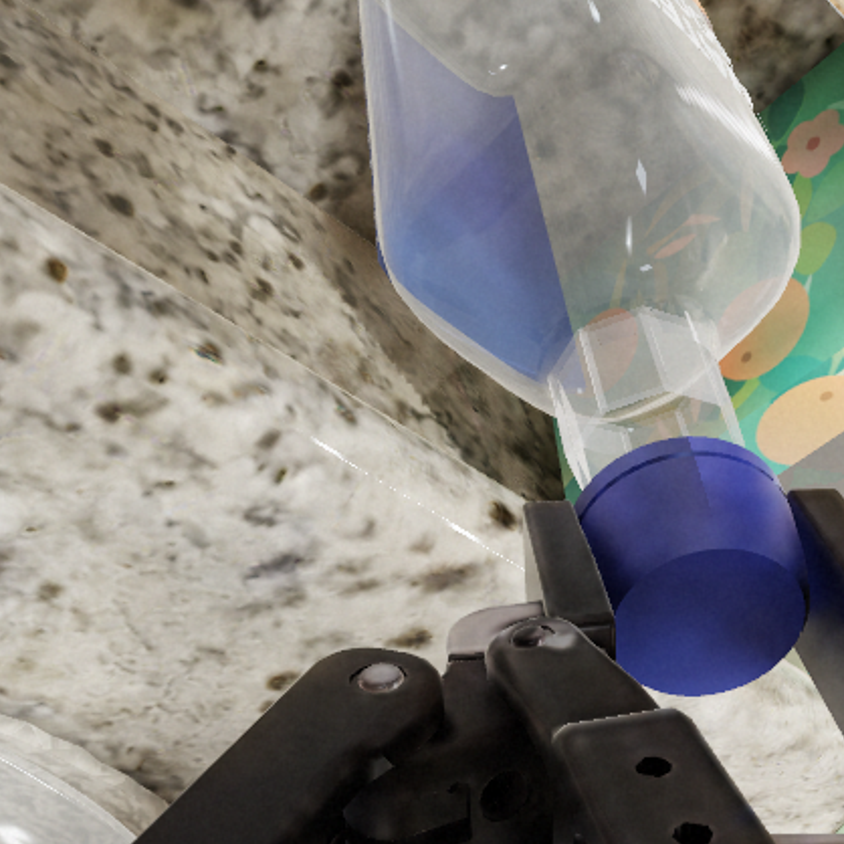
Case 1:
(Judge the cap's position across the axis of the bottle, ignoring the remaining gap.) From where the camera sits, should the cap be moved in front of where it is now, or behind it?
in front

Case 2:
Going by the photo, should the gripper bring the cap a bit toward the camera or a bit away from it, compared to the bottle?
A bit toward the camera, 9 mm.

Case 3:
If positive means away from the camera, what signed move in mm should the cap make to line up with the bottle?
-9 mm

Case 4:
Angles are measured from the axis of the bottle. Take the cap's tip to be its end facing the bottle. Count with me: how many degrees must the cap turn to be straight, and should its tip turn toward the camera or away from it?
12.0 degrees, toward the camera.
